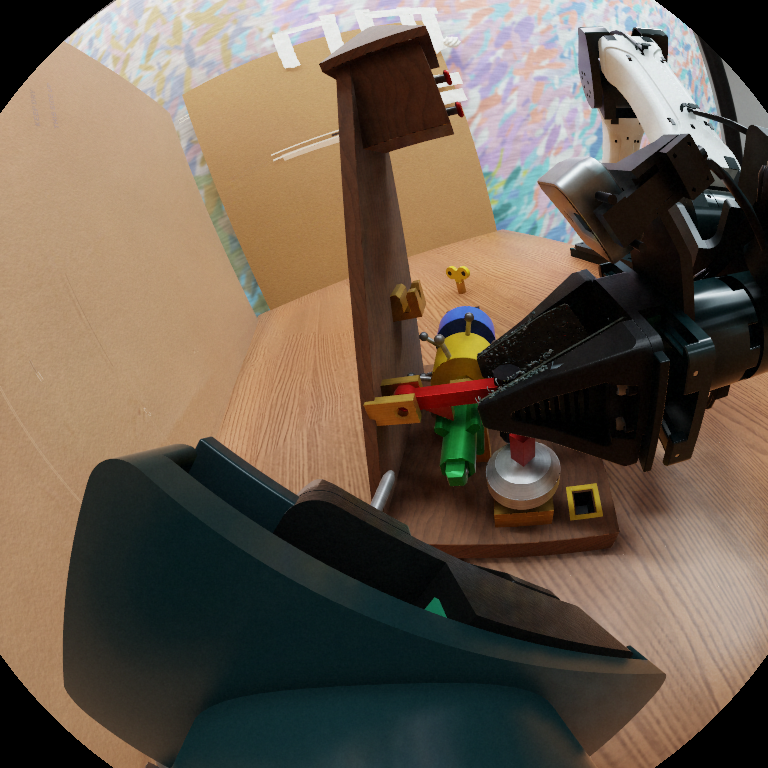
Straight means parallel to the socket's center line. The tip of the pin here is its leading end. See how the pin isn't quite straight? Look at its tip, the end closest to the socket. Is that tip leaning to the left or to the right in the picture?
Right

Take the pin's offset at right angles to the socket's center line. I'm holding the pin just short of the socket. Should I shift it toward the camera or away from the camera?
I should shift it toward the camera.

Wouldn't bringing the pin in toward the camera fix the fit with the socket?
Yes

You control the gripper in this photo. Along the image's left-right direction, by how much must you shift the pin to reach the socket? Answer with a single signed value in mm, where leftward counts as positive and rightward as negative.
+3 mm
